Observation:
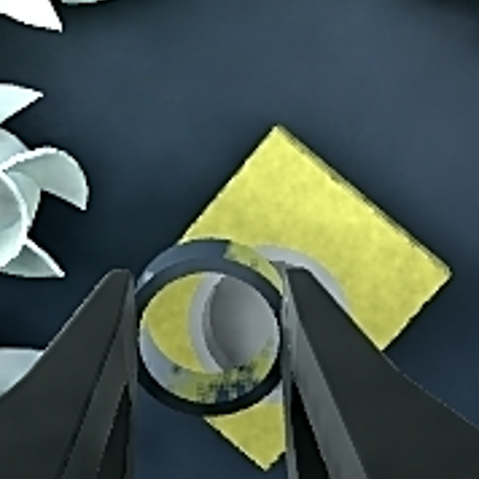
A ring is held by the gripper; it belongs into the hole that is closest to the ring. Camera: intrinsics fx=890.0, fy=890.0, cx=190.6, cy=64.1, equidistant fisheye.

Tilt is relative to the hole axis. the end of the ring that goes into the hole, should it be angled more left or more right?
right

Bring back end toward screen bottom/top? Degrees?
Toward screen top, 4°

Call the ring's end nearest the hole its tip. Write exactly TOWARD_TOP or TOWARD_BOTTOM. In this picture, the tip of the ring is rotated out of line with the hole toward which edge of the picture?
TOWARD_TOP

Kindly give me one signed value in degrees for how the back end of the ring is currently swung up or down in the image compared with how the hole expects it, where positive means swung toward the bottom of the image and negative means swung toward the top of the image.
+4°

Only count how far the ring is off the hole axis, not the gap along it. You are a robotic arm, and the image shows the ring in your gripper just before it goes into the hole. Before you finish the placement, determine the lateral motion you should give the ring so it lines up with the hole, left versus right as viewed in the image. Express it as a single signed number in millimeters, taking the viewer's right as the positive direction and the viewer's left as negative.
+4 mm

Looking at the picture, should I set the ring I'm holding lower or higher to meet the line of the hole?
lower
